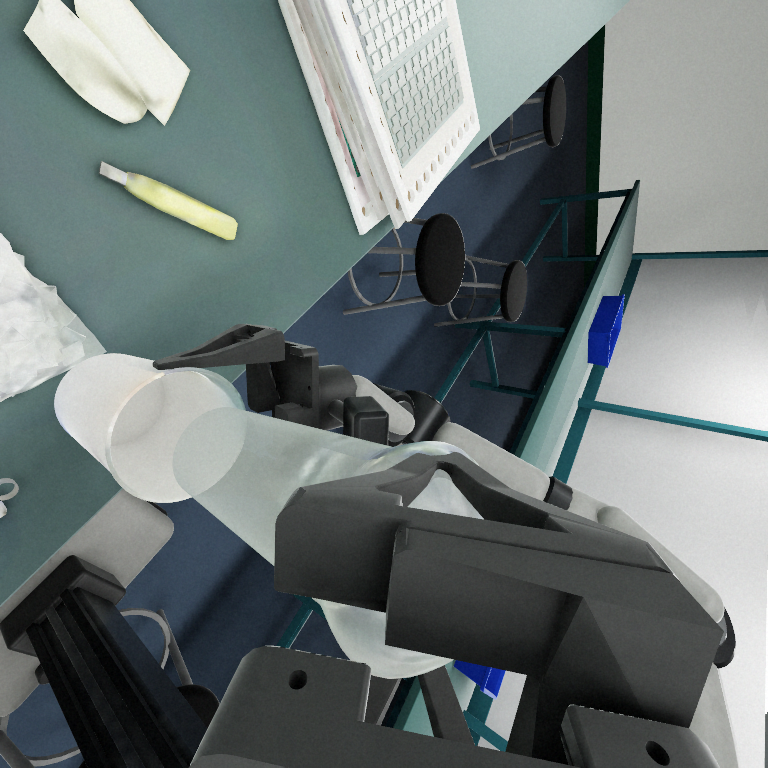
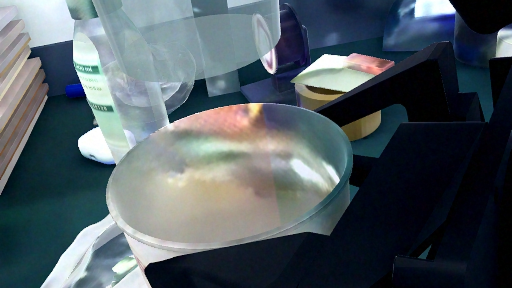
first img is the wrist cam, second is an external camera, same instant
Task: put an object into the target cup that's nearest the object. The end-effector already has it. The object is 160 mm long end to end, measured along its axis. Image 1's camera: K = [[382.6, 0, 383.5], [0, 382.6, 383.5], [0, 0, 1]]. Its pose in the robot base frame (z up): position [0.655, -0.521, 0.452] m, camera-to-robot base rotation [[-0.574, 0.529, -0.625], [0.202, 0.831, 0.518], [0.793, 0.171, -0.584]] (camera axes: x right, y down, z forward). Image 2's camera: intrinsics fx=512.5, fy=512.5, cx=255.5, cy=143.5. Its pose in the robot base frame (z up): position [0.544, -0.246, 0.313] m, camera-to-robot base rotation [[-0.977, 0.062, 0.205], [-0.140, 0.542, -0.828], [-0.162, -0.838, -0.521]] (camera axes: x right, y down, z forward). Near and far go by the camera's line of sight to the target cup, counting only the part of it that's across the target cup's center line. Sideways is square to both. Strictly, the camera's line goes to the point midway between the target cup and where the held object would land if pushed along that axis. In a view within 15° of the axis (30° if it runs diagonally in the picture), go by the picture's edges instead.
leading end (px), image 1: (219, 451)
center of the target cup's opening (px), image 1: (186, 435)
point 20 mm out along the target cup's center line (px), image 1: (202, 443)
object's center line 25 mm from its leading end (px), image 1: (246, 465)
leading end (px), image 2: (199, 44)
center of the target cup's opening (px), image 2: (228, 161)
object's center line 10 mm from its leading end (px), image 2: (192, 13)
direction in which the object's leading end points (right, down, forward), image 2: [0.15, 0.82, 0.55]
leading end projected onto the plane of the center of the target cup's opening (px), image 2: (225, 156)
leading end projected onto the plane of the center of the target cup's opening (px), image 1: (182, 433)
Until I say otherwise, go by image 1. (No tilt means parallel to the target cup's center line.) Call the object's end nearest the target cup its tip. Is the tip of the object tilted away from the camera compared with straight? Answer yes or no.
no
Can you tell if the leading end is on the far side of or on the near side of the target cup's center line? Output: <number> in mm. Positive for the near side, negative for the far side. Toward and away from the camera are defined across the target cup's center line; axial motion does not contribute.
3.5
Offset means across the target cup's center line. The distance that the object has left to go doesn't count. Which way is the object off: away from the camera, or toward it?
toward
